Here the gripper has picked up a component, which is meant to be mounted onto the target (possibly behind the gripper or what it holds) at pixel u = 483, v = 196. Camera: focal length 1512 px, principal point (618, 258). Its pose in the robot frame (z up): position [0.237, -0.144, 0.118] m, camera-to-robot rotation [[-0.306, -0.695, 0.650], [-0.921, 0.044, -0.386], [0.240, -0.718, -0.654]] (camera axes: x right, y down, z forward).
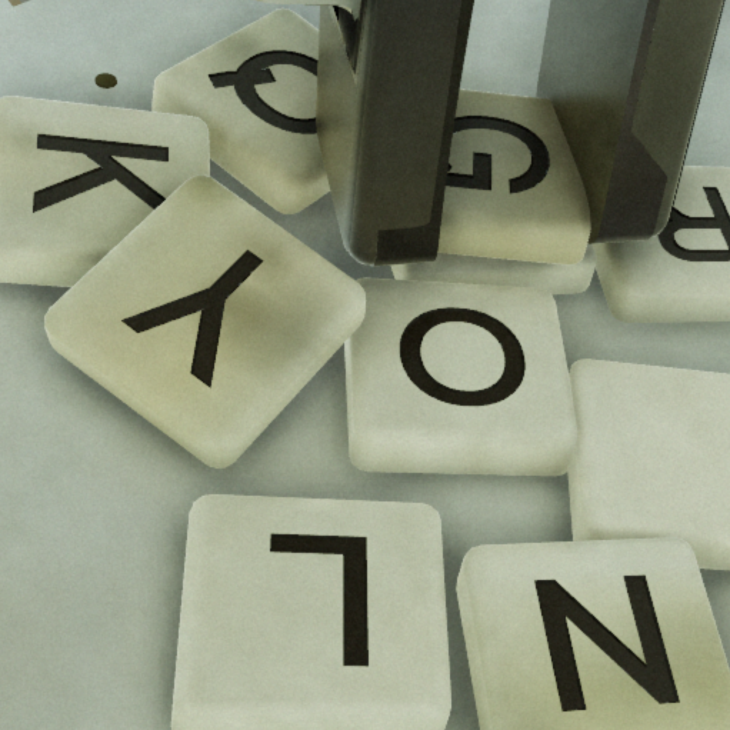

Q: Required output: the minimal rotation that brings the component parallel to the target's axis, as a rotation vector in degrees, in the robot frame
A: [4, 2, 0]
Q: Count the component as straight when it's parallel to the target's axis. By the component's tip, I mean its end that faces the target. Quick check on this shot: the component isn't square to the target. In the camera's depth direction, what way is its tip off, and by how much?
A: Away from the camera, 3°
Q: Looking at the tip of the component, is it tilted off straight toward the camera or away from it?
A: Away
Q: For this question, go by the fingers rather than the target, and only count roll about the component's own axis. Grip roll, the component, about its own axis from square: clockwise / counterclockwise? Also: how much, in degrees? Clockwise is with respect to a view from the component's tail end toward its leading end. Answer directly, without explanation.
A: Clockwise, 13 deg
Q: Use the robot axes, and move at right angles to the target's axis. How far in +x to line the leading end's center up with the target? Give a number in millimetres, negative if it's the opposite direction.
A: 0.4
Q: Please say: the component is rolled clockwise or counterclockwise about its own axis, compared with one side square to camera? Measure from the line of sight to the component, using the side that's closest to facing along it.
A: Counterclockwise
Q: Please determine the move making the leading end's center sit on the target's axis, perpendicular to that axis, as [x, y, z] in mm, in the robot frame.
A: [0.4, -0.4, 0.0]
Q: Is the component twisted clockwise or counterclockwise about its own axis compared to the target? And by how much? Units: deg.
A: Clockwise, 15 deg
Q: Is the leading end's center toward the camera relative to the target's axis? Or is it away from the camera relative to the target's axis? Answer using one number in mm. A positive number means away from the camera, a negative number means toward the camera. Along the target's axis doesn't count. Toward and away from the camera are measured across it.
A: -0.5
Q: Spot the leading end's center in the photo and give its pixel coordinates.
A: (483, 189)
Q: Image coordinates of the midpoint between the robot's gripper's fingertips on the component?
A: (484, 185)
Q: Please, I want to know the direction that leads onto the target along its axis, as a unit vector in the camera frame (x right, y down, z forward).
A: [-0.24, 0.72, 0.65]
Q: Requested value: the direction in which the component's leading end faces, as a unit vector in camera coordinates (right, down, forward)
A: [-0.19, 0.69, 0.70]
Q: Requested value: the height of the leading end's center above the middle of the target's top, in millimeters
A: 1.3 mm
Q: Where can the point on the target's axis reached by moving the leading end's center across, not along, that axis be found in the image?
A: (485, 186)
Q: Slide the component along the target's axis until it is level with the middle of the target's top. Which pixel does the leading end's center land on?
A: (480, 199)
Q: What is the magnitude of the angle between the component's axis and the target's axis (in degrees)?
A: 4 deg
